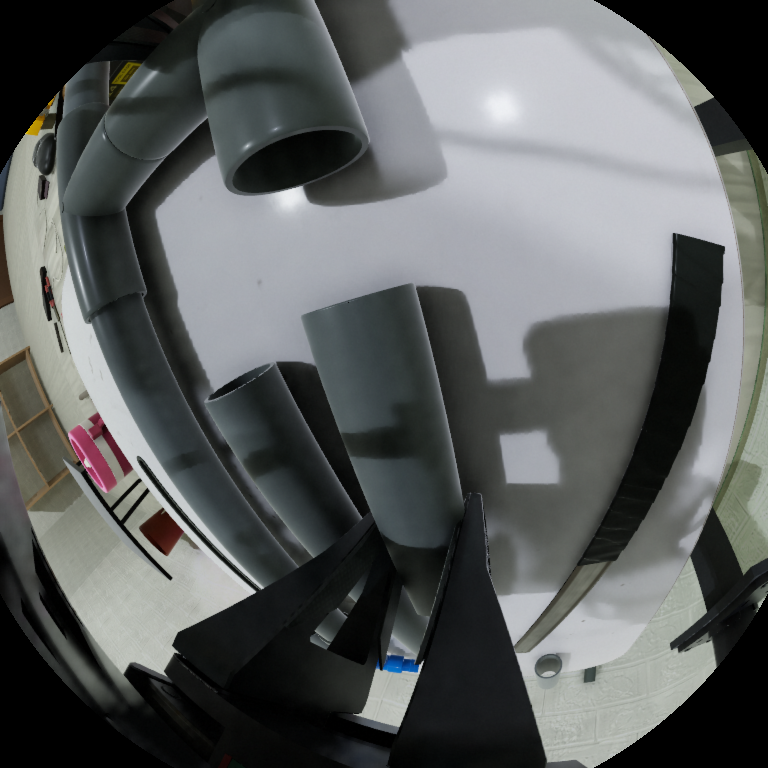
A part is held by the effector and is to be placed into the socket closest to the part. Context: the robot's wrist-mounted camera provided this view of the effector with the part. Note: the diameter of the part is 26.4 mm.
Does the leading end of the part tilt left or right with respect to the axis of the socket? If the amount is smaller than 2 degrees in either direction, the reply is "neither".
neither
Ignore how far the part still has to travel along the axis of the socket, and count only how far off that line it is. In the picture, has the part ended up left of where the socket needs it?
No
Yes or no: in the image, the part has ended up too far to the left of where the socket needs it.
No
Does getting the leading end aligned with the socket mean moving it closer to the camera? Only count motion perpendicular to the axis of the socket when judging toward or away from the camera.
Yes
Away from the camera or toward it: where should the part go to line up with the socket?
Toward it
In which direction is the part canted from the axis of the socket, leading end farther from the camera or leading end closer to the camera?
Farther
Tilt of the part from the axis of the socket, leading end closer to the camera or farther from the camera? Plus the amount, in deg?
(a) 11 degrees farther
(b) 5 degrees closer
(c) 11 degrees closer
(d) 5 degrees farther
d
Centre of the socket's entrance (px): x=297, y=163
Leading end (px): x=356, y=297
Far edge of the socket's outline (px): x=304, y=181
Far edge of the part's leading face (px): x=355, y=298
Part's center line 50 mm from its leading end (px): x=410, y=481
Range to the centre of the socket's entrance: 7.1 cm
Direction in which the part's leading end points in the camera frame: [-0.27, -0.92, -0.30]
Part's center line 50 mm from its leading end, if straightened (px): x=412, y=471
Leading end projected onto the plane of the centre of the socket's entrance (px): x=313, y=163
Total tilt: 5 degrees
